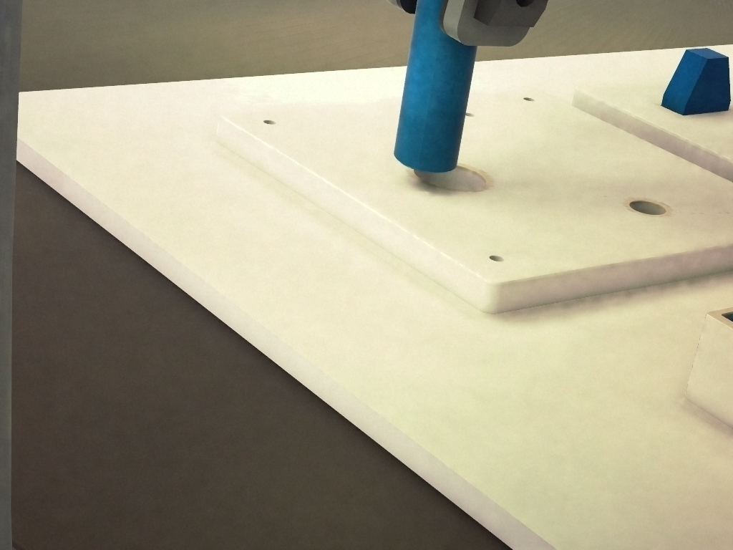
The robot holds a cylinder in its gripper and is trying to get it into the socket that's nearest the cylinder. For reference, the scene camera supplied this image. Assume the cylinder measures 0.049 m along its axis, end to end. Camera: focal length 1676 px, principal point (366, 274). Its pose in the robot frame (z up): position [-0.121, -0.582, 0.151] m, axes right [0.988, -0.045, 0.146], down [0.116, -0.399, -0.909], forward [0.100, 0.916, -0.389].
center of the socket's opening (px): (450, 175)
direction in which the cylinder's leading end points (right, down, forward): [-0.14, 0.90, 0.42]
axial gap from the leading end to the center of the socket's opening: 6 mm
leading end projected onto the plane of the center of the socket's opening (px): (421, 183)

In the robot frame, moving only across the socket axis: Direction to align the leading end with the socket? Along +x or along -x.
+x

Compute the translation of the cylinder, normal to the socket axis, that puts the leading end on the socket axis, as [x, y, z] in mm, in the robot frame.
[7.9, 8.5, 0.0]

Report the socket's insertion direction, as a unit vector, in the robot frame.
[0.00, 0.00, -1.00]

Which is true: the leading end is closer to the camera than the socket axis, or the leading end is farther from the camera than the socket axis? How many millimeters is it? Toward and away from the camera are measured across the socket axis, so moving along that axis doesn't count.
closer, 10 mm

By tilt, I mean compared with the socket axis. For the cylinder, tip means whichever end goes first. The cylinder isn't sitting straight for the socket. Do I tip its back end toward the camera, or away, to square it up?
Away

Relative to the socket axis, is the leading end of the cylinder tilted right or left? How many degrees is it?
0°
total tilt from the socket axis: 2°
